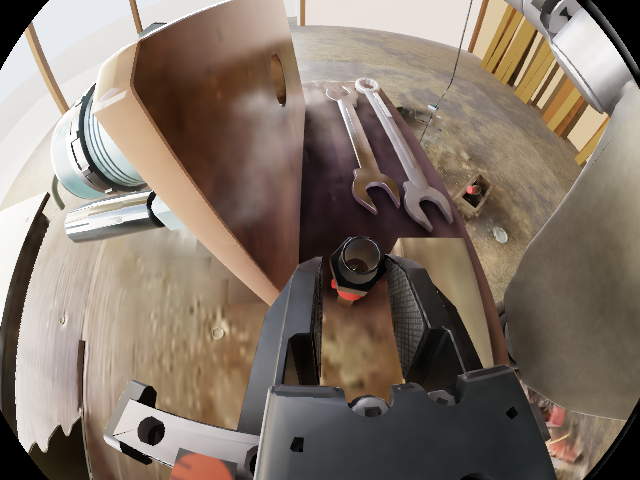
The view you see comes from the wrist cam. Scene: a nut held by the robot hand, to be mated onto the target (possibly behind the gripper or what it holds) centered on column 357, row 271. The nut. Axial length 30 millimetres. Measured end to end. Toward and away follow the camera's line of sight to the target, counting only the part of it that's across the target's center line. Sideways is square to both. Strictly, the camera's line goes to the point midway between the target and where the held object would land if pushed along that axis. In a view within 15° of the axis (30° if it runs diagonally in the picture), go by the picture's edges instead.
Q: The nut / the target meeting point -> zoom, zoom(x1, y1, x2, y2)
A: zoom(310, 220, 410, 320)
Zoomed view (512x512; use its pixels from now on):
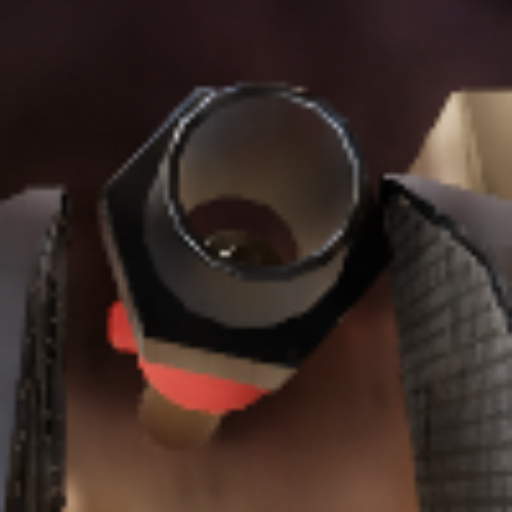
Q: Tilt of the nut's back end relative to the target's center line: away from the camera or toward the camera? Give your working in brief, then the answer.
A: Bottom at (232, 263)
30 mm back along its center line: (266, 178)
If it were straight, that would be at (297, 98)
The difference has a component of 80.2 px toward the camera
At about 11.93 px/mm, that's 80.2 / 11.93 = 6.7 mm
Its back end leans asin(6.7 / 30) = 13° that way, so its bottom points away from the camera
So: toward
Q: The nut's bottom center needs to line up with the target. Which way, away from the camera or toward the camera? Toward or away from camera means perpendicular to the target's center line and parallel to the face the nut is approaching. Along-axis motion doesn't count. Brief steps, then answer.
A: Bottom at (232, 263), target at (242, 264)
Gap along the axis ≈ 10.3 mm
Pushed straight on, it lands at (215, 304)
Its miss has a component of 47.0 px toward the camera
Scale that way ≈ 9.0 px/mm
Offset = 47.0 / 9.0 = 5.2 mm
So: away
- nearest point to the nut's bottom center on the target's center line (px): (260, 221)
